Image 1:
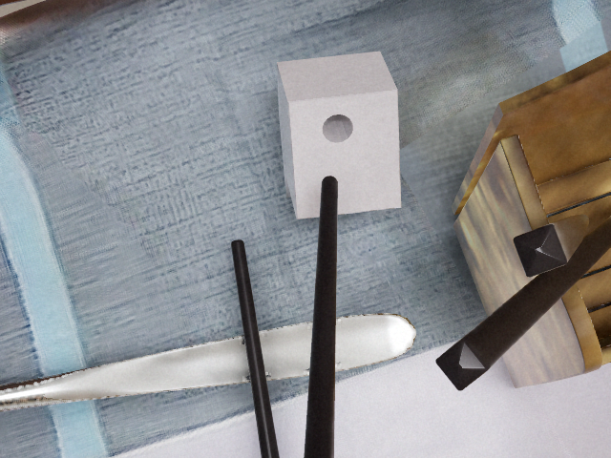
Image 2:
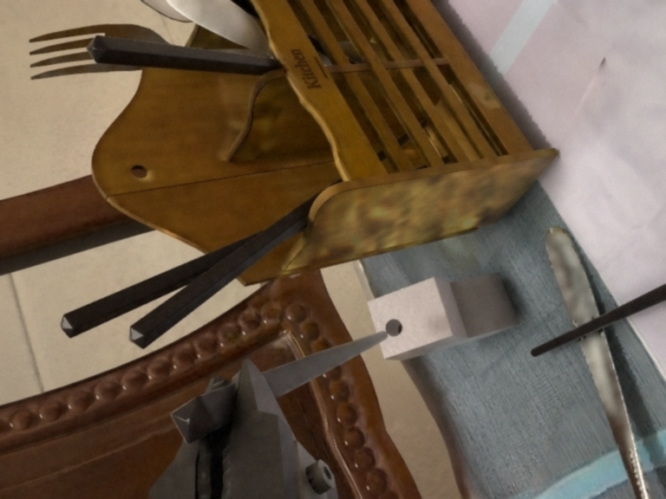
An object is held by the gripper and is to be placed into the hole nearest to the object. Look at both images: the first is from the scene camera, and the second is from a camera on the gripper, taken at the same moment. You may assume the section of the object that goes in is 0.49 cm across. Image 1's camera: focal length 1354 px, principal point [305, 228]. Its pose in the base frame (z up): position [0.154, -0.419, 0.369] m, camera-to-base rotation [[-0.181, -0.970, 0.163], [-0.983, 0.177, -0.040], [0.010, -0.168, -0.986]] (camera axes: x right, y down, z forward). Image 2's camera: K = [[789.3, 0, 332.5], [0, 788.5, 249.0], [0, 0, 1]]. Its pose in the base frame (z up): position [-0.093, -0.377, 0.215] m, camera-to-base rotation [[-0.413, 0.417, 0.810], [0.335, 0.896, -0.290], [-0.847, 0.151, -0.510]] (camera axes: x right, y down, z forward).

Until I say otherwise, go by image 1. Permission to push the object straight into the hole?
No. Tilt the object's tail end 11.2° to the right and 5.6° toward the viewer, pivoting on its leading end. Shift the object 6.6 mm to the right. Then slide it straight in.
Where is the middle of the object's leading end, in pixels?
[329, 180]
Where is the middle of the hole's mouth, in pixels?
[337, 128]
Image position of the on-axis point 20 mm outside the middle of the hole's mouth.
[348, 158]
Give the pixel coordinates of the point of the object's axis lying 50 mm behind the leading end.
[325, 300]
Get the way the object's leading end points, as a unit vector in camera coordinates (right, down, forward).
[0.04, -0.62, 0.79]
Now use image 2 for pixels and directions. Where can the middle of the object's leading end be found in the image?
[383, 335]
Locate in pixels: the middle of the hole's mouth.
[393, 327]
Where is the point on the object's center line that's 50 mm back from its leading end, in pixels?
[365, 343]
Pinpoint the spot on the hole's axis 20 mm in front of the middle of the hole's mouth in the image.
[380, 325]
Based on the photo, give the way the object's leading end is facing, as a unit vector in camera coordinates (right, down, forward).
[0.21, 0.04, 0.98]
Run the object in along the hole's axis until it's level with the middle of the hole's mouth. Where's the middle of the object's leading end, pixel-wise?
[401, 337]
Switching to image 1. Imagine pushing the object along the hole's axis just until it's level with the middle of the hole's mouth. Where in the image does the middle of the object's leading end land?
[316, 137]
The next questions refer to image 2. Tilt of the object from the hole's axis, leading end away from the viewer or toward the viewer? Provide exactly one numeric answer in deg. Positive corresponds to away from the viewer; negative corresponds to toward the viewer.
11.5
